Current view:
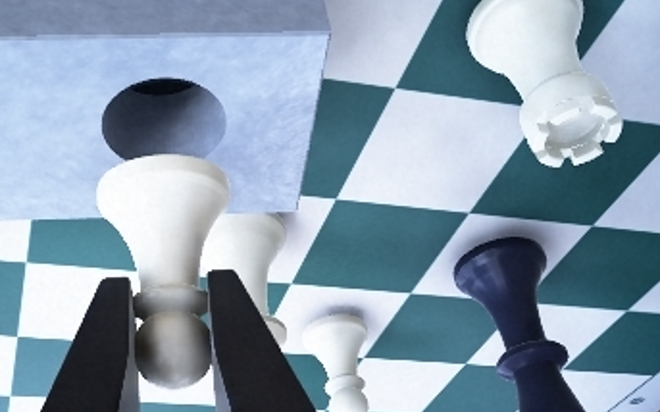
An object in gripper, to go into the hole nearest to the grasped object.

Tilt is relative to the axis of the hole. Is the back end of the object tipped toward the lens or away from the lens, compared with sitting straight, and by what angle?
Away from the lens, 14°
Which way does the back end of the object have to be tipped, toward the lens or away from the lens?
Toward the lens
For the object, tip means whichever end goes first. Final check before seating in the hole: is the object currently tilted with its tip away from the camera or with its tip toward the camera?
It is tilted with its tip 14° toward the camera.
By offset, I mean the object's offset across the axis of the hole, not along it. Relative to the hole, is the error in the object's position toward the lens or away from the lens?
Toward the lens
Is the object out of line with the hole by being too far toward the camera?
Yes
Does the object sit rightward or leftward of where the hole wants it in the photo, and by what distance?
Leftward, 0.7 mm
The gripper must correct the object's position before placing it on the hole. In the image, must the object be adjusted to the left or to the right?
To the right
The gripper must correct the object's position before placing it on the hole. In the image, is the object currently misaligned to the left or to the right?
To the left
